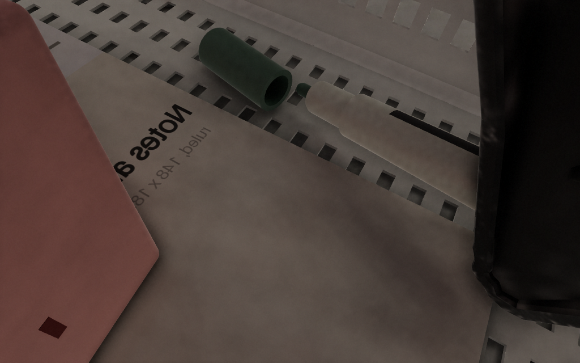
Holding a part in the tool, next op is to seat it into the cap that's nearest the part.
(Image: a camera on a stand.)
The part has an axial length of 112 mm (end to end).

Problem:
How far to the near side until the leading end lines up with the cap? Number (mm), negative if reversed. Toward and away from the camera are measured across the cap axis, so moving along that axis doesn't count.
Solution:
+4.5
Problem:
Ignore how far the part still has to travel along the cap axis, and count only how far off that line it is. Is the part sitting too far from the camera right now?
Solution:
Yes
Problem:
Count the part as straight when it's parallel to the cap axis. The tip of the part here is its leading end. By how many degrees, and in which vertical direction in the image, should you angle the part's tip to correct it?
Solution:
5° up
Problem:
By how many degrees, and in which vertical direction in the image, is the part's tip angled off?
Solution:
5° down
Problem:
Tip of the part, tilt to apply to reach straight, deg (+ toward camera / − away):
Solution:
15°
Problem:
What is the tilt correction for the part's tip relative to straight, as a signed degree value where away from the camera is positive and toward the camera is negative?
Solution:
-15°
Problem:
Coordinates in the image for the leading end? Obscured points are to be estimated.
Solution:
(299, 87)
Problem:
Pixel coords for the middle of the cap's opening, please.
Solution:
(276, 91)
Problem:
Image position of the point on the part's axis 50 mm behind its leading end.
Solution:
(442, 160)
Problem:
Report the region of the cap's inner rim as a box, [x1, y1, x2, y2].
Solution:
[264, 75, 288, 105]
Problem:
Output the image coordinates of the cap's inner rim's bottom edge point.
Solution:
(267, 105)
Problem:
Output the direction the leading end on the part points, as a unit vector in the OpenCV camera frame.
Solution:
[-0.63, -0.48, 0.61]
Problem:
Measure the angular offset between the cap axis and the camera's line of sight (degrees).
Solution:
58°
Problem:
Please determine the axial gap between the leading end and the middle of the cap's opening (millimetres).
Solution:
3.2 mm
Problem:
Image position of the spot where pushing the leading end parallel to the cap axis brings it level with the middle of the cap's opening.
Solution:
(291, 82)
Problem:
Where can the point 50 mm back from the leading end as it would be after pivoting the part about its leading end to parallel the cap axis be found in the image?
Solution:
(440, 183)
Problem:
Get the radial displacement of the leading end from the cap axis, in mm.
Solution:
6.5 mm
